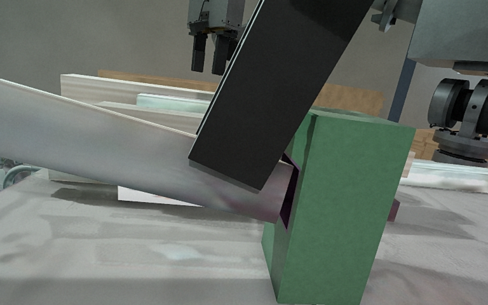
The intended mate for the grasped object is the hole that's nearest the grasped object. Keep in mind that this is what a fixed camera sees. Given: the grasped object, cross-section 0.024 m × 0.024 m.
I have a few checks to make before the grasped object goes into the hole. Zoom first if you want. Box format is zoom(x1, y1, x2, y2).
zoom(30, 35, 300, 305)
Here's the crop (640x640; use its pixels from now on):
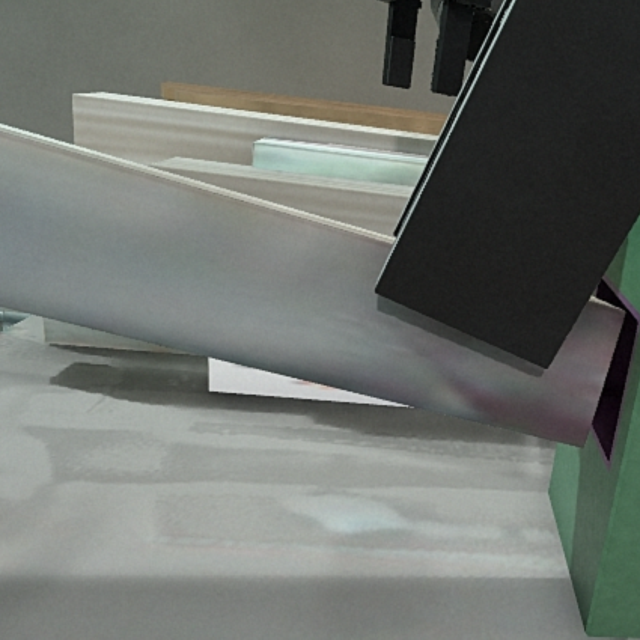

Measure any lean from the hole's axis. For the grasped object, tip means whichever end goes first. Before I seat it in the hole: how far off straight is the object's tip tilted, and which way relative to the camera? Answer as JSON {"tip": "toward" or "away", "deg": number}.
{"tip": "away", "deg": 3.6}

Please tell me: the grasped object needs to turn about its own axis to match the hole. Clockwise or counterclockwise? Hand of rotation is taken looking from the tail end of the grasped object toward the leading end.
clockwise

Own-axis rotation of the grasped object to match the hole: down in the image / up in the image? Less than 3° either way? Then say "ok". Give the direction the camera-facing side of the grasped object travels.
down

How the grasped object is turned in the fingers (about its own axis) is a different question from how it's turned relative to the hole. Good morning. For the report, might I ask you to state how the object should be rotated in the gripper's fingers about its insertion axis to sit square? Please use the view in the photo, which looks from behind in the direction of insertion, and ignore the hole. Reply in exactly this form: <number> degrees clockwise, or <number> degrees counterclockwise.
12.8 degrees clockwise

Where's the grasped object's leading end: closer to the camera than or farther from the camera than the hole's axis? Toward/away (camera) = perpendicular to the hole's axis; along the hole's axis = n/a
closer

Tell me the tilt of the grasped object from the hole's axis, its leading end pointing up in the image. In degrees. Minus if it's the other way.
-9.5
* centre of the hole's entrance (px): [603, 362]
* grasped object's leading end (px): [585, 364]
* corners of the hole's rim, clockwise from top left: [599, 275], [638, 321], [608, 462], [577, 392]
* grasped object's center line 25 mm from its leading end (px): [454, 328]
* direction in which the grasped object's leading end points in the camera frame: [0.95, 0.27, 0.18]
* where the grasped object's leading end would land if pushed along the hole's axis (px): [609, 366]
